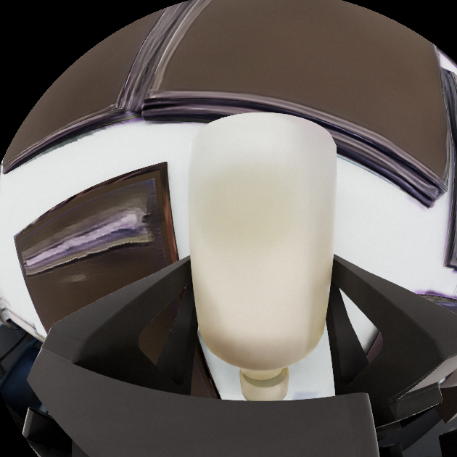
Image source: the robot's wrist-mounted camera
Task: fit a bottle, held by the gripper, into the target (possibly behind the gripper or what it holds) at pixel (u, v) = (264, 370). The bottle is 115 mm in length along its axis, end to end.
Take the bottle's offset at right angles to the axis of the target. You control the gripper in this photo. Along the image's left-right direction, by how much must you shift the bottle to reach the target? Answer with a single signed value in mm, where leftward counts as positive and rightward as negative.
-1.8 mm
